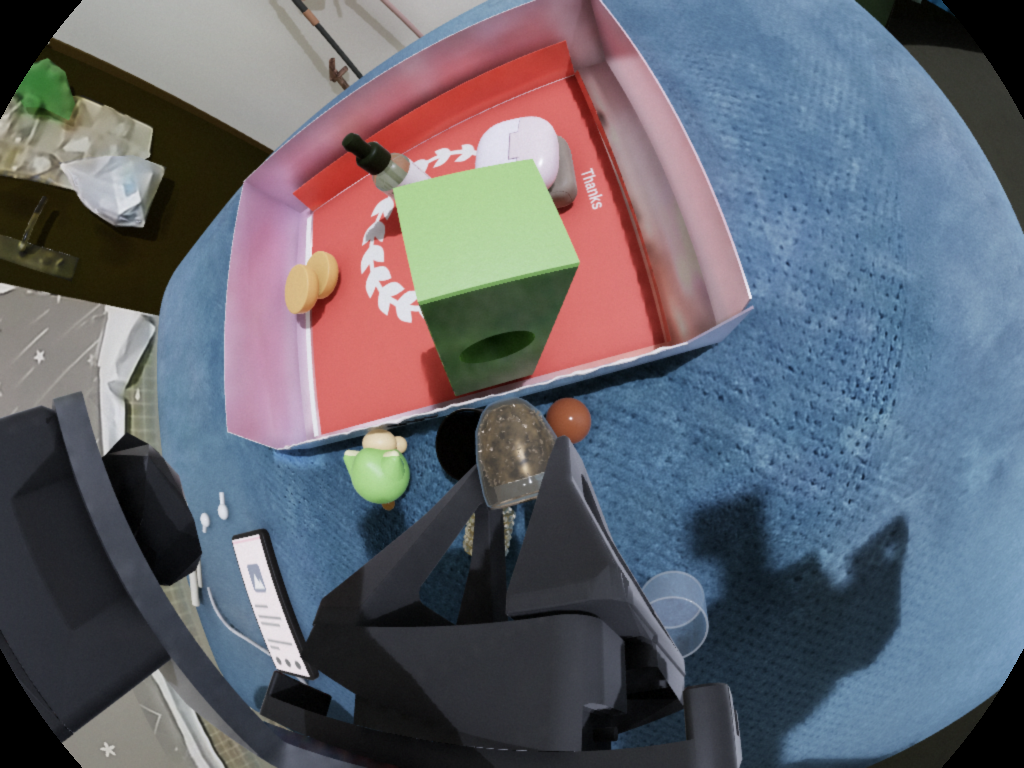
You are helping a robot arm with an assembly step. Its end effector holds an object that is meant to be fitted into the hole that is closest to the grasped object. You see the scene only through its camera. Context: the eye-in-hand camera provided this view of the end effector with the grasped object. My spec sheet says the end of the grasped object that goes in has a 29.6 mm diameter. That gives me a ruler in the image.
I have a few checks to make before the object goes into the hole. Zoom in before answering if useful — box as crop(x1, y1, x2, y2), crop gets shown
crop(360, 240, 680, 560)
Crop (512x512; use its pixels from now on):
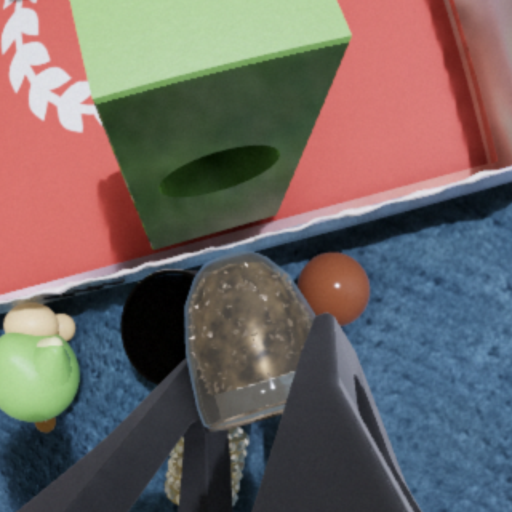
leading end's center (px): (227, 259)
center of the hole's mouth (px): (219, 172)
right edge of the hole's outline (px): (280, 154)
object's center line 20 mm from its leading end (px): (254, 346)
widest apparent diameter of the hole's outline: 126 px
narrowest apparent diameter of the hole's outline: 38 px
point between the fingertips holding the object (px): (267, 355)
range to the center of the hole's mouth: 15.5 cm
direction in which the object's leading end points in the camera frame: [-0.29, -0.93, 0.22]
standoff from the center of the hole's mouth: 22.7 mm
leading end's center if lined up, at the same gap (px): (247, 261)
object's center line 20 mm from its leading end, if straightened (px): (254, 346)
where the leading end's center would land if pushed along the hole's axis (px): (199, 165)
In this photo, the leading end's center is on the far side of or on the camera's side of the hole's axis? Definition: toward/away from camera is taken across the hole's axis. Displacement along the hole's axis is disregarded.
camera's side
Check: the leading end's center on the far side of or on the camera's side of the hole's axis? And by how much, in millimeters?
10.4 mm to the camera's side
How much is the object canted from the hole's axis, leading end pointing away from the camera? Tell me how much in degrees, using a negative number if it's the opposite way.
1
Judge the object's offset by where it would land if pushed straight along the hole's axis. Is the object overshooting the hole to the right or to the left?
left
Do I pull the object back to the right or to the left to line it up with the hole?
right
